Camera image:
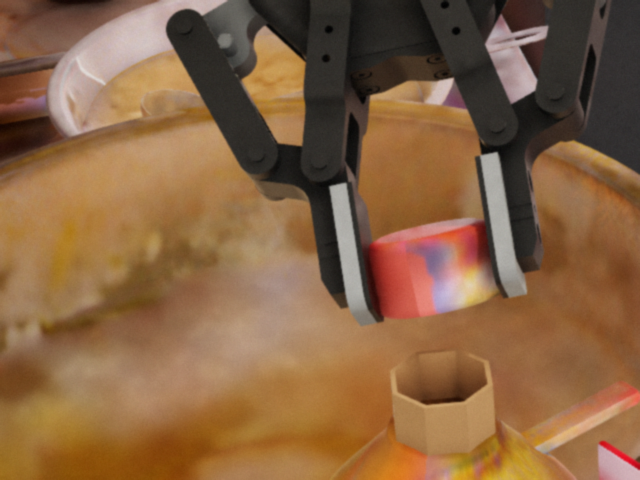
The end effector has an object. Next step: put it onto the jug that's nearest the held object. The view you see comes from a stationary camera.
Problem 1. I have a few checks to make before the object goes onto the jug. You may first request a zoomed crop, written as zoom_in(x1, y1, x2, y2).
zoom_in(250, 180, 550, 480)
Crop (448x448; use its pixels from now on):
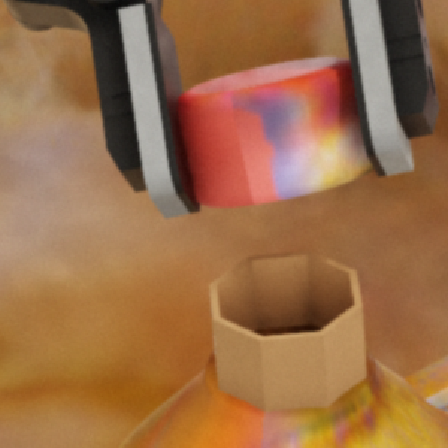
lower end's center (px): (287, 185)
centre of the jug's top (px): (284, 294)
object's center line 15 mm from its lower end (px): (271, 110)
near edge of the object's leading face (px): (282, 201)
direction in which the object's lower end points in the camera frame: [0.22, 0.97, 0.11]
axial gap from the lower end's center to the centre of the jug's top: 0.0088 m
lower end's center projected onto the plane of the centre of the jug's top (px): (290, 223)
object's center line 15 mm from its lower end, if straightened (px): (284, 119)

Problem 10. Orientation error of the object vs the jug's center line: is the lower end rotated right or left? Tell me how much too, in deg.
8.7 deg right

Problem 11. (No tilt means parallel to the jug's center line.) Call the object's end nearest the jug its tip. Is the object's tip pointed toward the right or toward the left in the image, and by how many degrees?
Toward the right, 8.7°

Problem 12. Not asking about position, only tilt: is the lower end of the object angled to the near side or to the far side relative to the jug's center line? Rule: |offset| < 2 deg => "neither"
near side

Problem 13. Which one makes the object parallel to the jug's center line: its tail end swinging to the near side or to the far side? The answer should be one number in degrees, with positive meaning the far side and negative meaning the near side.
-24.7

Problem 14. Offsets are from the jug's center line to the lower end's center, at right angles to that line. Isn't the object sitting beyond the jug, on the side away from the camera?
Yes

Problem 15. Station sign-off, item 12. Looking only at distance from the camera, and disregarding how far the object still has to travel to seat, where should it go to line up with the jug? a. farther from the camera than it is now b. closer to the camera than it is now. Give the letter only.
b
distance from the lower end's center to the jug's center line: 0.0240 m
